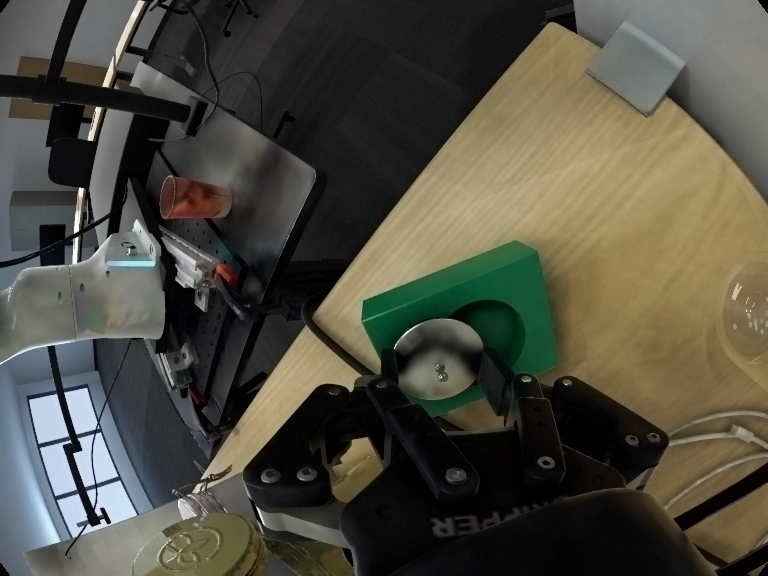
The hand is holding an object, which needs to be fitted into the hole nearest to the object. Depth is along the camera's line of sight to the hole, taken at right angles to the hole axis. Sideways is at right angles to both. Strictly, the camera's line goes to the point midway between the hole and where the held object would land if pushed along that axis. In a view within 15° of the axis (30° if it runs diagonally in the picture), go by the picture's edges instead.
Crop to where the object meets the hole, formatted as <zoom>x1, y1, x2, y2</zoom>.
<zoom>280, 130, 570, 420</zoom>
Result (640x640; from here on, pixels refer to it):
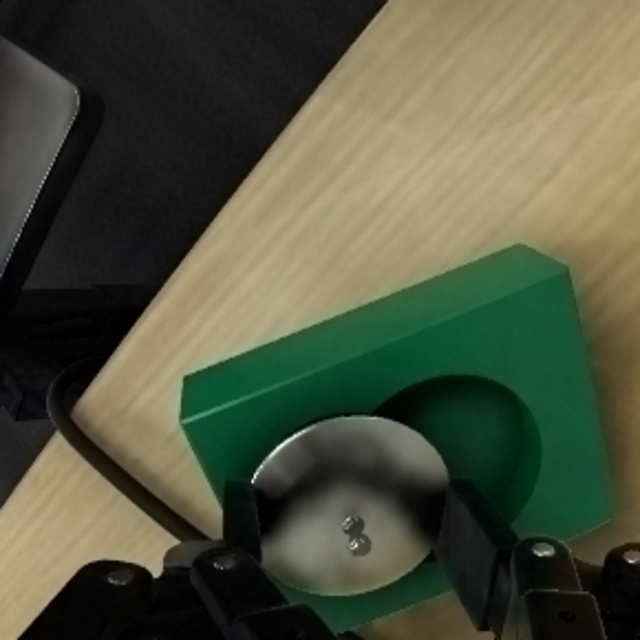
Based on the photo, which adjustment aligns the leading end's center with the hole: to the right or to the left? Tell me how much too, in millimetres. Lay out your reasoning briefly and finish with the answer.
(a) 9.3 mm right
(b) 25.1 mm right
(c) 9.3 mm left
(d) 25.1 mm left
Leading end at (344, 496), hole at (444, 474)
Gap along the axis ≈ 0.7 mm
Pushed straight in, it lands at (343, 494)
Its miss has a component of 100.0 px to the left
Scale that way ≈ 3.99 px/mm
Offset = 100.0 / 3.99 = 25.1 mm
Answer: b
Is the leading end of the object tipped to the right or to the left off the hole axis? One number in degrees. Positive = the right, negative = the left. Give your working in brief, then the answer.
Leading end at (344, 496)
20 mm back along its center line: (358, 541)
If it were straight, that would be at (359, 540)
The difference has a component of 0.9 px to the left
At about 4.46 px/mm, that's 0.9 / 4.46 = 0.2 mm
Its back end leans asin(0.2 / 20) = 1° that way, so its leading end points to the right
Answer: 1
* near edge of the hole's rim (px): (406, 387)
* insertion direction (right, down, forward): [-0.03, -0.32, 0.95]
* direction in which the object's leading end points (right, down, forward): [-0.02, -0.32, 0.95]
